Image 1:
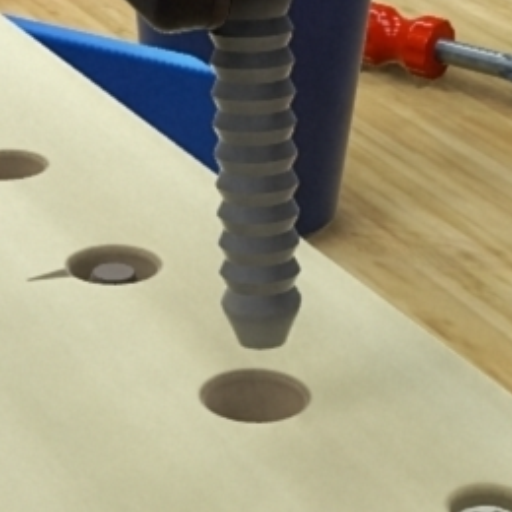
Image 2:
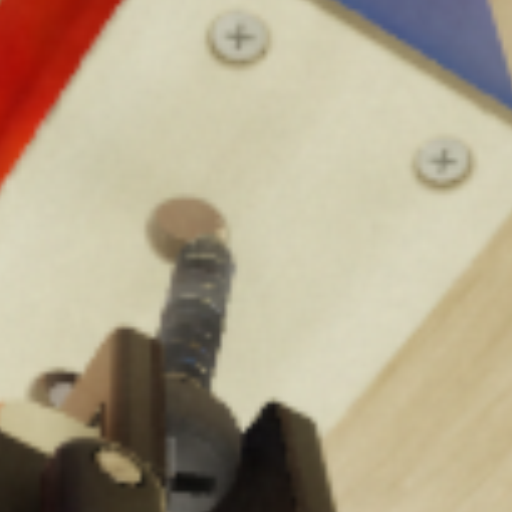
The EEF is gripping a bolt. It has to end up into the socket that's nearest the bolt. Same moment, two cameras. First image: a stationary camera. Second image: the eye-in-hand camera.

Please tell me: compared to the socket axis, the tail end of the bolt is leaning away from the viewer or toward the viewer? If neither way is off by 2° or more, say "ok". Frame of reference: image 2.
Away
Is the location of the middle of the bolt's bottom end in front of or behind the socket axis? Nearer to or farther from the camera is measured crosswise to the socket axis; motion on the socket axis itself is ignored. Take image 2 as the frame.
In front
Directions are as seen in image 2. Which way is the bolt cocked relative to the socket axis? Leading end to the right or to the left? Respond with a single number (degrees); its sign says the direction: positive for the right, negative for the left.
+2
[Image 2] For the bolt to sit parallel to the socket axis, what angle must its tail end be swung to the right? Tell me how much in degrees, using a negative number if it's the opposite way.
+2
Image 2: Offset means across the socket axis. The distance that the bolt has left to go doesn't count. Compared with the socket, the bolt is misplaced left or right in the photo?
Right
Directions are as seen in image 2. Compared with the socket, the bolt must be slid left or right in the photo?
Left
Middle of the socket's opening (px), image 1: (255, 394)
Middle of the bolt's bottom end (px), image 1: (262, 340)
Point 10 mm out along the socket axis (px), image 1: (257, 318)
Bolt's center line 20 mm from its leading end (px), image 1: (256, 169)
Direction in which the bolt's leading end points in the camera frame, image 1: [0.02, 0.96, 0.29]
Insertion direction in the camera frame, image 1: [-0.05, 0.92, 0.39]
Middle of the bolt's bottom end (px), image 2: (209, 247)
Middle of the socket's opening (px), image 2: (187, 233)
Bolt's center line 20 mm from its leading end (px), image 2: (190, 329)
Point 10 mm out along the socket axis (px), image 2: (181, 264)
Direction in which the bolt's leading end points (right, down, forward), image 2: [0.10, -0.44, 0.89]
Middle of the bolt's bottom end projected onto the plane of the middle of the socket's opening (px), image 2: (213, 217)
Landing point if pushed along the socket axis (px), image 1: (259, 416)
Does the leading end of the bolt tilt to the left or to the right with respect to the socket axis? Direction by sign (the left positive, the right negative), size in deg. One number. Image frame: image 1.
-4
